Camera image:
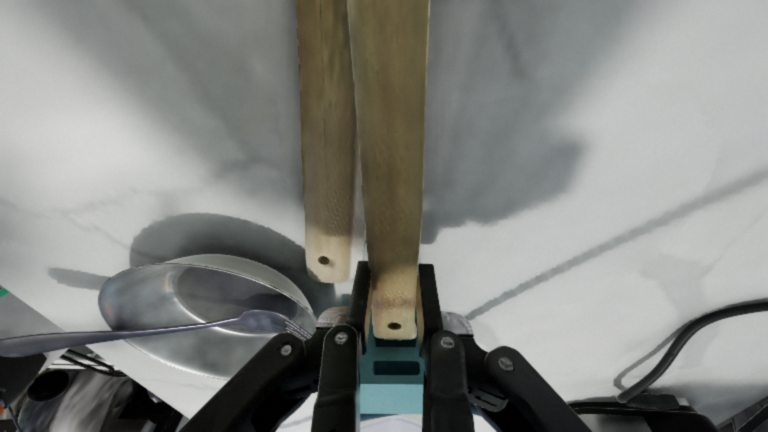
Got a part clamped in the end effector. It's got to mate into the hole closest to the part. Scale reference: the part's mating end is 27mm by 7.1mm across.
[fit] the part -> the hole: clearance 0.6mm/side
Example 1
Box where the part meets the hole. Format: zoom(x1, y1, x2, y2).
zoom(340, 220, 500, 380)
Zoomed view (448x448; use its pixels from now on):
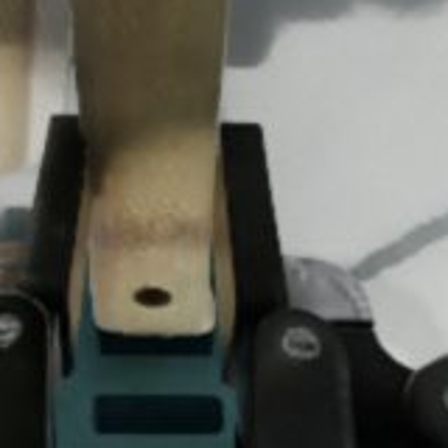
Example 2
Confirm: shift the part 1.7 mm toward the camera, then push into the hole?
No. Swing the part's back end 3.9° away from the camera, pivoting on its leading end. Then make that move, and slide it straight in.
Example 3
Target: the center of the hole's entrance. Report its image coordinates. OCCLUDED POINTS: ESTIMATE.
(156, 338)
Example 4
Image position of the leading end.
(155, 324)
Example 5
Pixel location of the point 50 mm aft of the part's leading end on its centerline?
(154, 197)
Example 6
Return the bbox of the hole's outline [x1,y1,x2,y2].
[94, 321, 217, 356]
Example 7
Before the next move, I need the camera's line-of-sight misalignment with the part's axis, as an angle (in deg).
25.9°
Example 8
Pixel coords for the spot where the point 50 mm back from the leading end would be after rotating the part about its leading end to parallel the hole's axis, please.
(155, 182)
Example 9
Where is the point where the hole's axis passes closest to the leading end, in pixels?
(156, 331)
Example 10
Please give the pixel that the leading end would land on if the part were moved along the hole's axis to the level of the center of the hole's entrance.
(155, 331)
